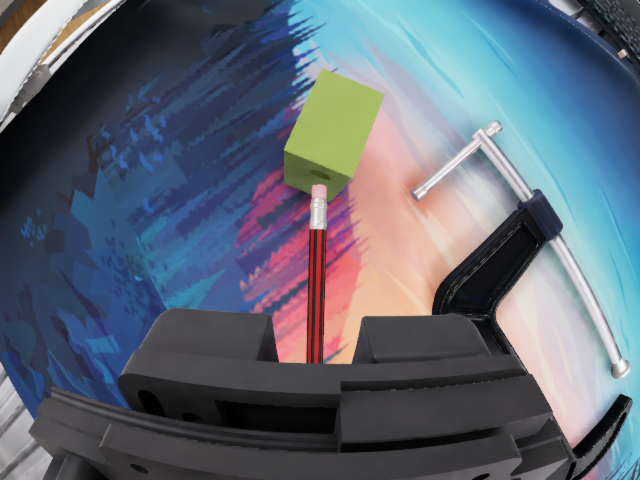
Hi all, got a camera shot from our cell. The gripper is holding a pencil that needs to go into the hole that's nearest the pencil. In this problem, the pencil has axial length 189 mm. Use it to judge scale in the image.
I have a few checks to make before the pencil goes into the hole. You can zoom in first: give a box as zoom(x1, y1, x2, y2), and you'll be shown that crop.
zoom(260, 140, 380, 260)
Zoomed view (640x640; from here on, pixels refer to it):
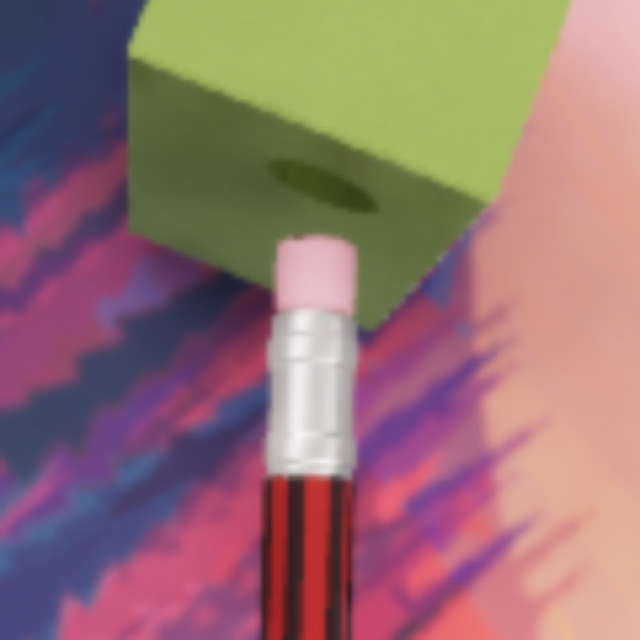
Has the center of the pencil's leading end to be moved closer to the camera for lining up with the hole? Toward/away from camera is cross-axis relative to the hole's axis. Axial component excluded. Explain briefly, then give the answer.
Leading end at [316, 243], hole at [321, 186]
Gap along the axis ≈ 6.9 mm
Pushed straight in, it lands at [343, 177]
Its miss has a component of 16.7 px closer to the camera
Scale that way ≈ 2.74 px/mm
Offset = 16.7 / 2.74 = 6.1 mm
Final answer: No
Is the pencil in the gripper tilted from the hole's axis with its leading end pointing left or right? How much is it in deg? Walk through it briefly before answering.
Leading end at [316, 243]
30 mm back along its center line: [307, 568]
If it were straight, that would be at [194, 545]
The difference has a component of 113.4 px right
At about 11.07 px/mm, that's 113.4 / 11.07 = 10.2 mm
Its back end leans asin(10.2 / 30) = 20° that way, so its leading end points left
Final answer: 20° left
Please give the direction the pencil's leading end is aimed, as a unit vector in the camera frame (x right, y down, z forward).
[0.03, -1.00, 0.07]
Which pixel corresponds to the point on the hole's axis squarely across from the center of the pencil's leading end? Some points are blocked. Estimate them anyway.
[295, 250]
